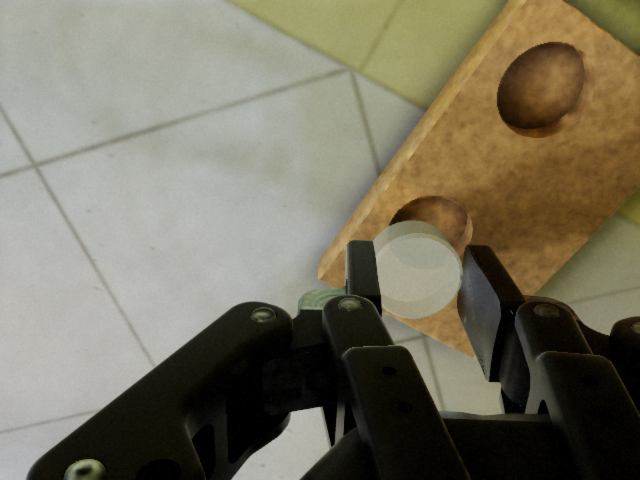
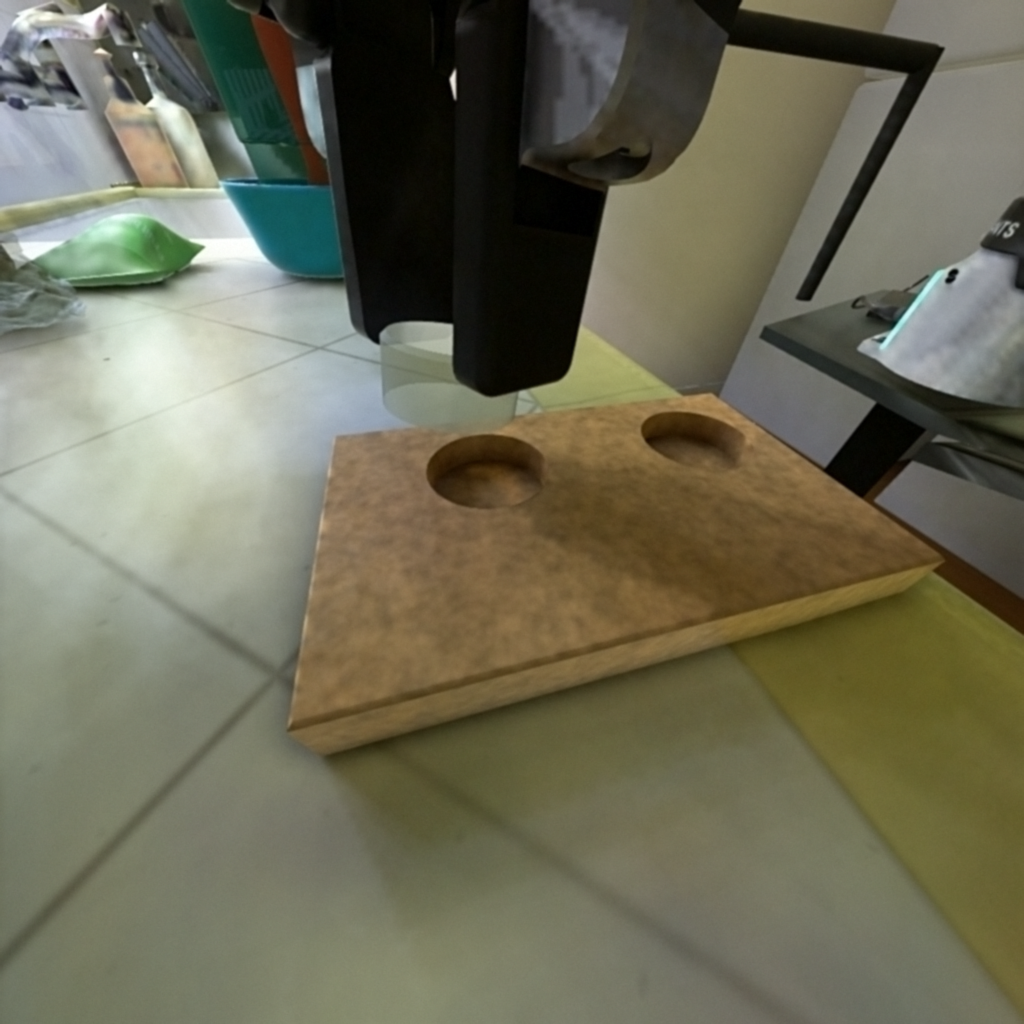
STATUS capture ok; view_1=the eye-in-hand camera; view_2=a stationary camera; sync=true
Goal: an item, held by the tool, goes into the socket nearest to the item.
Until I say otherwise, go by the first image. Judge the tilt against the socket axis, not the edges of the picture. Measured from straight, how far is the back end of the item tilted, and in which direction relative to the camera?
10°, toward the camera
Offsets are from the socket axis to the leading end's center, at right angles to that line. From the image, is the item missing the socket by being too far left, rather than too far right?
Yes
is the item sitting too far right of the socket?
no
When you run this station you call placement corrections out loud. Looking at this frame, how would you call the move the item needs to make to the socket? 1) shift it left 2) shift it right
2
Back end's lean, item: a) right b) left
a
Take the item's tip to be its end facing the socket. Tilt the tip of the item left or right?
Right
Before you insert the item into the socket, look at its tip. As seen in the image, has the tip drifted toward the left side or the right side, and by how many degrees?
The left side, 4 degrees
